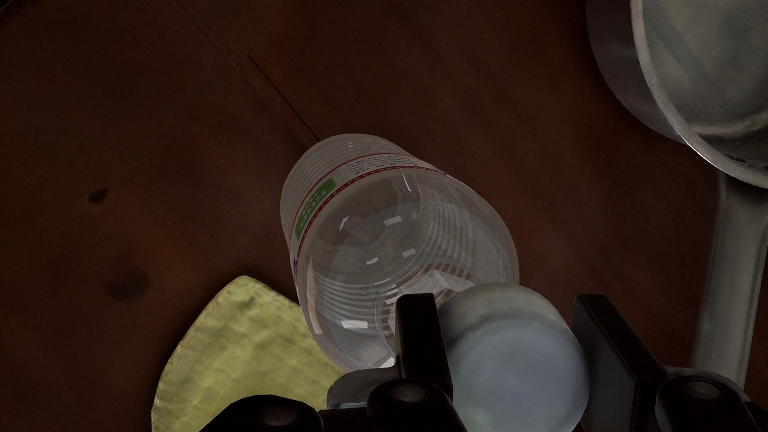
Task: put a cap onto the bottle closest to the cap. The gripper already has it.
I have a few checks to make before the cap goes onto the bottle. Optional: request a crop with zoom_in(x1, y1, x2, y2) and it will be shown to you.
zoom_in(260, 112, 580, 432)
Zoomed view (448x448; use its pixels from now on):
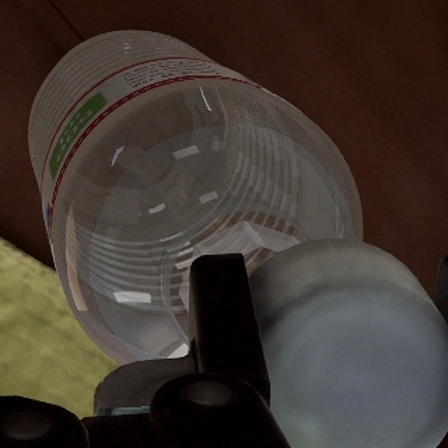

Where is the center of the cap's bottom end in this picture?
[328, 340]

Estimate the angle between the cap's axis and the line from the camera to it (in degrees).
24

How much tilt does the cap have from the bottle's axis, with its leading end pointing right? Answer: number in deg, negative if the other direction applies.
6

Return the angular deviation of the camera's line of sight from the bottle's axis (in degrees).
22

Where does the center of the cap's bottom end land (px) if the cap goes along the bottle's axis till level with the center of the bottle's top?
[268, 268]

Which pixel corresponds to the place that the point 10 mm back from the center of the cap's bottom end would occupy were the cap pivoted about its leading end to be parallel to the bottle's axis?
[349, 364]

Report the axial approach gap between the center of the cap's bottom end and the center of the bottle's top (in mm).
36.7

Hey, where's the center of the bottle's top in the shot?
[263, 308]

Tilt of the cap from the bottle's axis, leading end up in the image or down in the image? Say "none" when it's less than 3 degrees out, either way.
none

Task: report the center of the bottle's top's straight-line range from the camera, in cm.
21.3 cm

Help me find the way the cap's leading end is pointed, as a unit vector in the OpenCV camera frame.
[-0.05, -0.22, 0.97]

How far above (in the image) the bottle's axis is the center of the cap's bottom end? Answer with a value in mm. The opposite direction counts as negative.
7.0

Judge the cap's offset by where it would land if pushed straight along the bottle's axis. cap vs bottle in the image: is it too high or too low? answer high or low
high

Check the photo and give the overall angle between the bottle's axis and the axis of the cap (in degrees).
6
